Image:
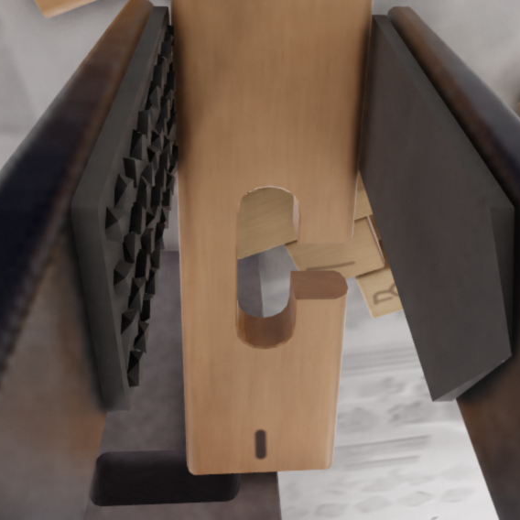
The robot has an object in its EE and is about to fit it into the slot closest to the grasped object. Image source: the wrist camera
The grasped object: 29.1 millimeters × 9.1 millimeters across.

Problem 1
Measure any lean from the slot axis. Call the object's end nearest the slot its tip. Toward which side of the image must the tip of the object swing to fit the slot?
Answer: Left
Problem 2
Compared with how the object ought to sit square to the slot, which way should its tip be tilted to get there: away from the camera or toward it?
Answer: Away from the camera
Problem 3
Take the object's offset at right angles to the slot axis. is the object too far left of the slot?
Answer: no
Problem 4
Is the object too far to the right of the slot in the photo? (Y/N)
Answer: Y
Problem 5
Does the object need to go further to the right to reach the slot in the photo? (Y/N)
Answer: N
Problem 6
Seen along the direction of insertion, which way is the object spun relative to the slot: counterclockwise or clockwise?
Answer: It's spun clockwise.
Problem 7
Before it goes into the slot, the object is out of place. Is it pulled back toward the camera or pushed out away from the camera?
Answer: Pushed out
